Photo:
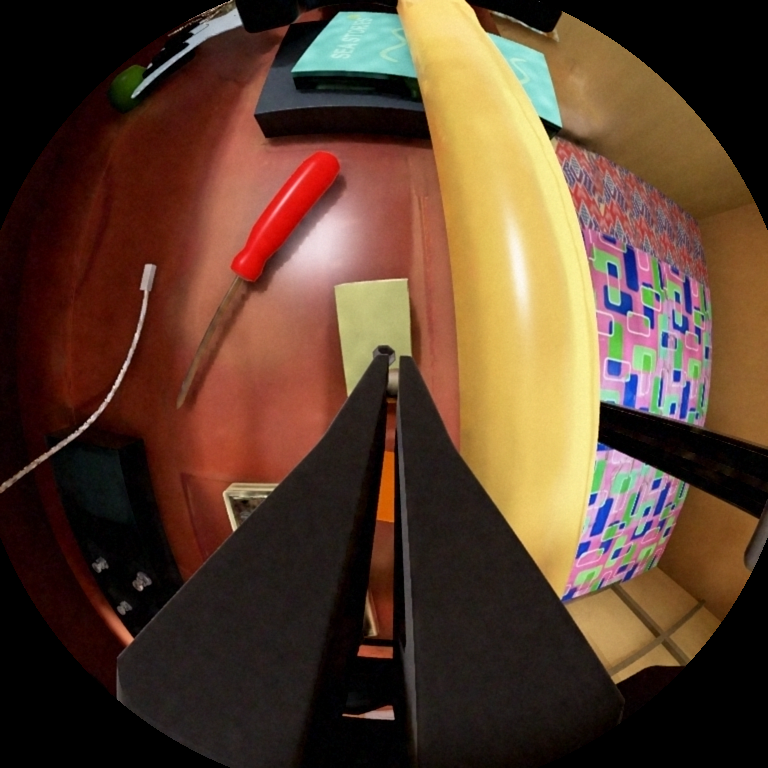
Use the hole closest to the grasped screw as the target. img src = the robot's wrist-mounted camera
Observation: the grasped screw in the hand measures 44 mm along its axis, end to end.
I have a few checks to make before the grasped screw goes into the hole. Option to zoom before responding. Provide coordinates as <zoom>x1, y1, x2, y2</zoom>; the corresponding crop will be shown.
<zoom>310, 320, 460, 470</zoom>
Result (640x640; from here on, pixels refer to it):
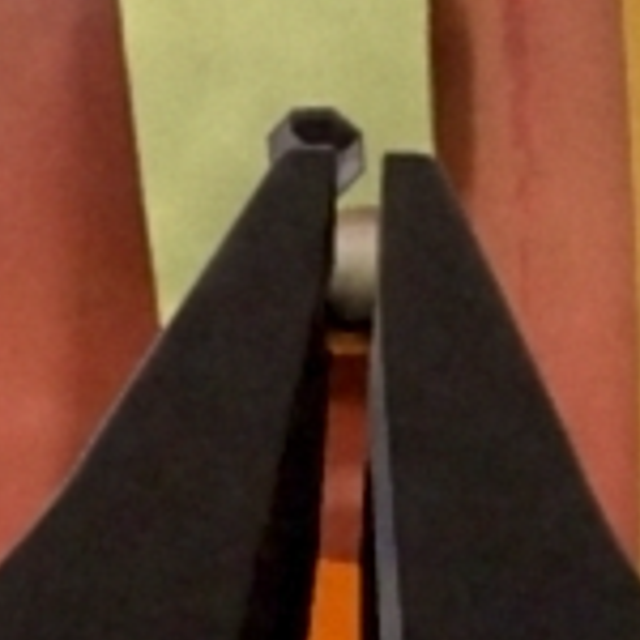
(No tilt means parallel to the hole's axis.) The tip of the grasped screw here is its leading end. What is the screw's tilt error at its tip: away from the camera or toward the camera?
The tip is off by 17° away from the camera.
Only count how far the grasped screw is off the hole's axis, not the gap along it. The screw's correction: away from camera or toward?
Away from the camera.
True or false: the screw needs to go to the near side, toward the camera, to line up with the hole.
False
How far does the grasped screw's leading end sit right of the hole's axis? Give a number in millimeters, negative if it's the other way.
6.2
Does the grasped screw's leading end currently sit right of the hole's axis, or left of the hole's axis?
right
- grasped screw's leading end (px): (361, 249)
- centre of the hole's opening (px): (316, 153)
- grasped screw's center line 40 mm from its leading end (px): (349, 315)
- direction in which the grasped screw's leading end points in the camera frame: [0.05, -0.11, 0.99]
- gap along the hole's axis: 29.9 mm
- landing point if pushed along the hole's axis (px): (376, 146)
